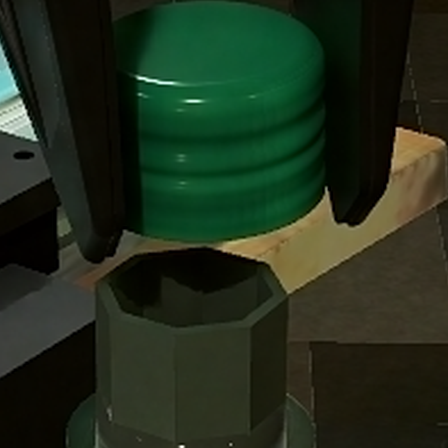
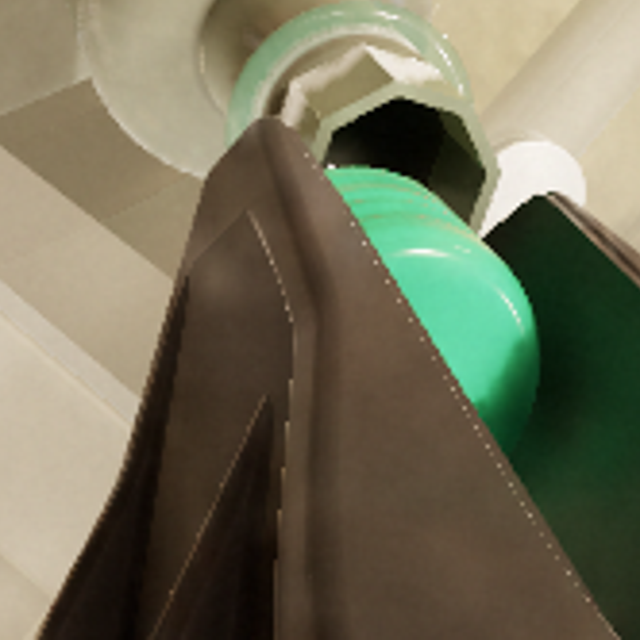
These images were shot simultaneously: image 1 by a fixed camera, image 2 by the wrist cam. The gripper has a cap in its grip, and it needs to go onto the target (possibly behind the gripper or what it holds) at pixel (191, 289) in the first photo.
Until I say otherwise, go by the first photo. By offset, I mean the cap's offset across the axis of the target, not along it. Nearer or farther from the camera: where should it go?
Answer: nearer

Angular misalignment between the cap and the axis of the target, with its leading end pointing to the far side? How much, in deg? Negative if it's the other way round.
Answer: 3
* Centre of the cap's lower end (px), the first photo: (205,186)
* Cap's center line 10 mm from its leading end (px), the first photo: (203,100)
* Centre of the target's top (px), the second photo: (399,184)
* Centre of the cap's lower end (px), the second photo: (340,306)
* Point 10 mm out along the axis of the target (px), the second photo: (432,225)
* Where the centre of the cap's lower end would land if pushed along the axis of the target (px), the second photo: (322,275)
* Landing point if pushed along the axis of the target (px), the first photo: (205,243)

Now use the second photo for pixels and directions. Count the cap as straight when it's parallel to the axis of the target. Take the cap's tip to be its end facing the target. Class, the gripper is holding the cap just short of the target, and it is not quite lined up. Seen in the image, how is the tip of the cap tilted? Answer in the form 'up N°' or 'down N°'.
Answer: down 2°

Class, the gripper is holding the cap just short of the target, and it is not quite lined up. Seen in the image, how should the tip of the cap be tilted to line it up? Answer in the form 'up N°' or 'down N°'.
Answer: up 2°
